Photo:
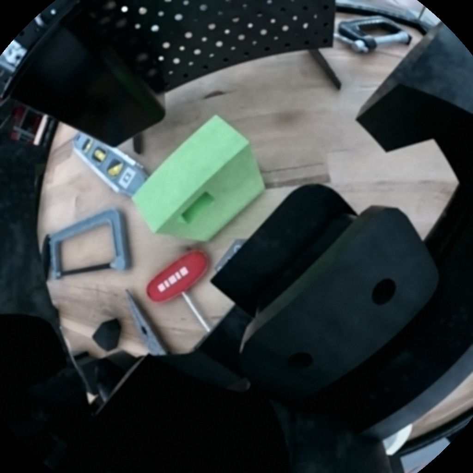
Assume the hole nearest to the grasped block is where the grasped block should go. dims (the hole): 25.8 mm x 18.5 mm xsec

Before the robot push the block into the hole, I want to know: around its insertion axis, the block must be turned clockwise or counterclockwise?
Clockwise

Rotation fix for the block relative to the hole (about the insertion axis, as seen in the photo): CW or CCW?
CW

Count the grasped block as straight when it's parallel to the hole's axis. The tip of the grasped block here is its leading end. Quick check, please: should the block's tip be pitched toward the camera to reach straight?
Yes

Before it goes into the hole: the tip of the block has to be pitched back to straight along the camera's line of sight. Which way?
Toward the lens

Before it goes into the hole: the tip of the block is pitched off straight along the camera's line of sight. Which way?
Away from the lens
